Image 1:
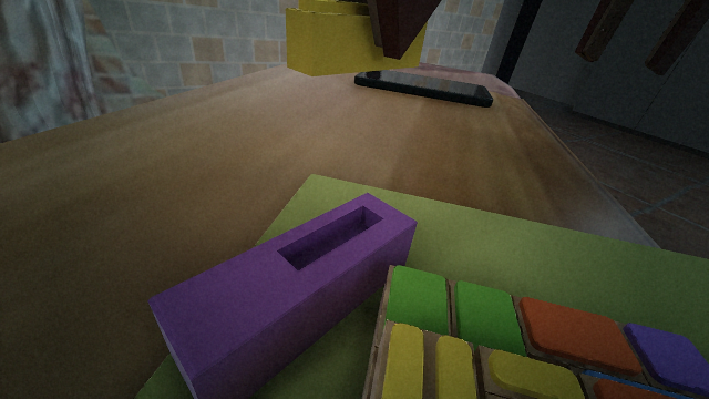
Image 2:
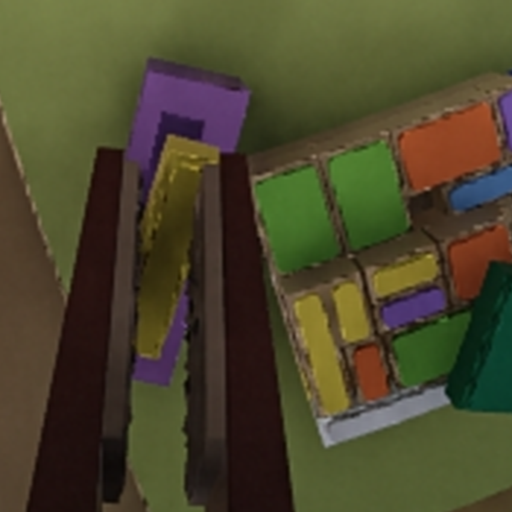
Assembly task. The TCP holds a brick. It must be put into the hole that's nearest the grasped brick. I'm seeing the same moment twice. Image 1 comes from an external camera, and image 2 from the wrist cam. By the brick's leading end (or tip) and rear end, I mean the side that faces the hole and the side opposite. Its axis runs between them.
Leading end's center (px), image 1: (360, 67)
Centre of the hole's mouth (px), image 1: (335, 233)
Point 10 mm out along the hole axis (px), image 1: (338, 204)
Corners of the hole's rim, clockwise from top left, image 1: (276, 250), (363, 205), (384, 218), (298, 270)
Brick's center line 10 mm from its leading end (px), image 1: (366, 12)
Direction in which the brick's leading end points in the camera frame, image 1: [-0.10, 0.82, 0.56]
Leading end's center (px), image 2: (163, 237)
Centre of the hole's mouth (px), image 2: (164, 193)
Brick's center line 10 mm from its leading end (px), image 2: (163, 261)
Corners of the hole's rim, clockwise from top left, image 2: (162, 111), (205, 121), (166, 270), (124, 261)
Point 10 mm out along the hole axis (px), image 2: (165, 207)
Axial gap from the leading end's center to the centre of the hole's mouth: 43 mm
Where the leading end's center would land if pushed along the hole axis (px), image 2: (160, 168)
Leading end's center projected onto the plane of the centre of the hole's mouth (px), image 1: (343, 222)
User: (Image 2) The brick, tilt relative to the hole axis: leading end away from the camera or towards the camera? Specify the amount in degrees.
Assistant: Towards, 1°
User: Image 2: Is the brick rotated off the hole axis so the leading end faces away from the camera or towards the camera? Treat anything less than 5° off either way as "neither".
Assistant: neither
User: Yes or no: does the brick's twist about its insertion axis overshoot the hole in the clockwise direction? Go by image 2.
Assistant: Yes
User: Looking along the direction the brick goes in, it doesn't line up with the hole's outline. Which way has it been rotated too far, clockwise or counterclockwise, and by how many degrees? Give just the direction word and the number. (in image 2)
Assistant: clockwise 3
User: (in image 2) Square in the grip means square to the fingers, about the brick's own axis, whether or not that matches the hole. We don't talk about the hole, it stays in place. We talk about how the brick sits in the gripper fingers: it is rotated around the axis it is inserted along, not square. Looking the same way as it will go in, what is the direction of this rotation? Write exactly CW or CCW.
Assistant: CW
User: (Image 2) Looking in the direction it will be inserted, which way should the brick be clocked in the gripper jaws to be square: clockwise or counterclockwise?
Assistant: Counterclockwise
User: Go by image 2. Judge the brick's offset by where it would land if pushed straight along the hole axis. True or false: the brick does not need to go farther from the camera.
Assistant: False
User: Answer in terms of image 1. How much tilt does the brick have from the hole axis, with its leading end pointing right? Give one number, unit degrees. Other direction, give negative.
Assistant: 1
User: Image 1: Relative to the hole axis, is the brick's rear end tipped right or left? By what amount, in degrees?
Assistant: Left, 1°
